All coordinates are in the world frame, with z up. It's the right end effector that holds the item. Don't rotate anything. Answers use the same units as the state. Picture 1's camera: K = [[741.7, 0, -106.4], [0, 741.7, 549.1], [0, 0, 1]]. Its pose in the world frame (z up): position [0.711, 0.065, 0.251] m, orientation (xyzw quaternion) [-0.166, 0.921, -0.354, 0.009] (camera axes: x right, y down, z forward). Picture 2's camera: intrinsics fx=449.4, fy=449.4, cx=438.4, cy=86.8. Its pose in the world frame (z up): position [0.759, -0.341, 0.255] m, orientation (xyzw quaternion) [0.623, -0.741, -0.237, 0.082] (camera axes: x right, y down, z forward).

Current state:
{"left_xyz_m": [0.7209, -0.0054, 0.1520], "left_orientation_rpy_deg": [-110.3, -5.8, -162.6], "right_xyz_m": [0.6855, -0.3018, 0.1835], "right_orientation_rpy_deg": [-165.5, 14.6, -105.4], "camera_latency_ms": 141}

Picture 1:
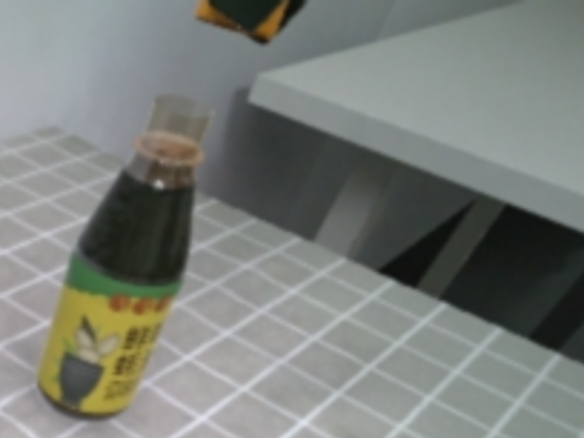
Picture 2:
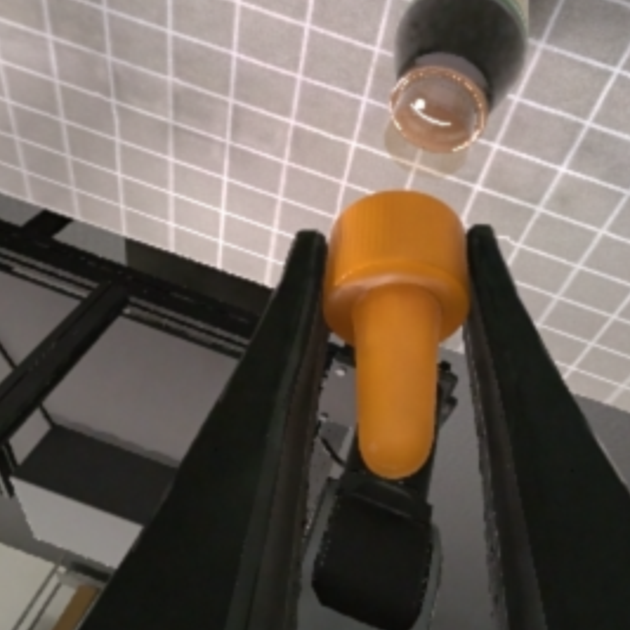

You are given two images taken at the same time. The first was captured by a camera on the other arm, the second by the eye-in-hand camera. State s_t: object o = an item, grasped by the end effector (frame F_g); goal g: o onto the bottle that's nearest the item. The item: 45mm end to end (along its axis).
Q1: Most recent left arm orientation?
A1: [-110.3, -5.8, -162.6]
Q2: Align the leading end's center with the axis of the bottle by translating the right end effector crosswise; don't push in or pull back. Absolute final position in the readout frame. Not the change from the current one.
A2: [0.6928, -0.3043, 0.1835]
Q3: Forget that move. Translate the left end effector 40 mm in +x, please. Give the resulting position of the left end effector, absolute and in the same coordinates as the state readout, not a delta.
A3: [0.7609, -0.0054, 0.1520]
